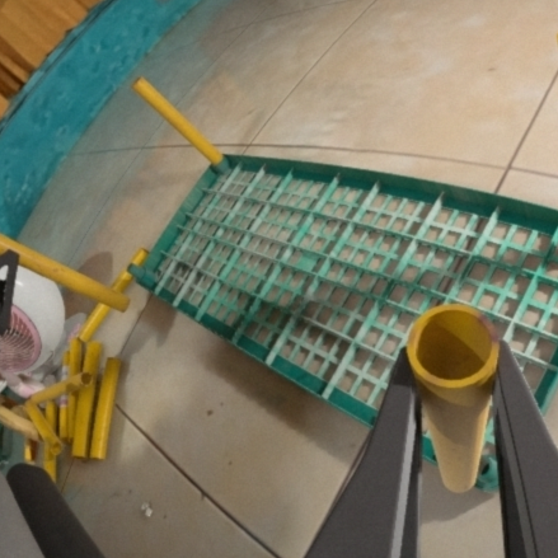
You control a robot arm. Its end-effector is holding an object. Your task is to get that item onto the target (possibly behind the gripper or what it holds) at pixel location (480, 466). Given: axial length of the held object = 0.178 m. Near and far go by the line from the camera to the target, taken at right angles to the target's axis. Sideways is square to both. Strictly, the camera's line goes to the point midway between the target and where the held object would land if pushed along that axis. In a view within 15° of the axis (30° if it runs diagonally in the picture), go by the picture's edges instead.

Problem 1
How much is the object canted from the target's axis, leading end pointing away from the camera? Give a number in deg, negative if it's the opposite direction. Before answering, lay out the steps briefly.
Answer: Leading end at (459, 476)
50 mm back along its center line: (458, 459)
If it were straight, that would be at (430, 463)
The difference has a component of 21.8 px nearer to the camera
At about 1.98 px/mm, that's 21.8 / 1.98 = 11.0 mm
Its rear end leans asin(11.0 / 50) = 13° that way, so its leading end points further from the camera
Answer: +13

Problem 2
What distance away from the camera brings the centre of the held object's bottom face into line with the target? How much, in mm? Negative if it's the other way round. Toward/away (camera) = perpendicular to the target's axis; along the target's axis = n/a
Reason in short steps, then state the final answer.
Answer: Leading end at (459, 476), target at (480, 466)
Gap along the axis ≈ 26.8 mm
Pushed straight on, it lands at (470, 481)
Its miss has a component of 1.6 px further from the camera
Scale that way ≈ 1.52 px/mm
Offset = 1.6 / 1.52 = 1.1 mm
Answer: -1.1

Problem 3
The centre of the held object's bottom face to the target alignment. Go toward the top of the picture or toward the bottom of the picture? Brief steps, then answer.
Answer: Leading end at (459, 476), target at (480, 466)
Gap along the axis ≈ 26.8 mm
Pushed straight on, it lands at (470, 481)
Its miss has a component of 17.6 px toward the bottom of the picture
Scale that way ≈ 1.59 px/mm
Offset = 17.6 / 1.59 = 11.1 mm
Answer: Up

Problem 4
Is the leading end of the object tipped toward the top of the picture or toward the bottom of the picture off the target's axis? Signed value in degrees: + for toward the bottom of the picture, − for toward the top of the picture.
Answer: +9

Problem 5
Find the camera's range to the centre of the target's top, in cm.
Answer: 29.6 cm

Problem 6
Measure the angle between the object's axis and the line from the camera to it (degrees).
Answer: 9°
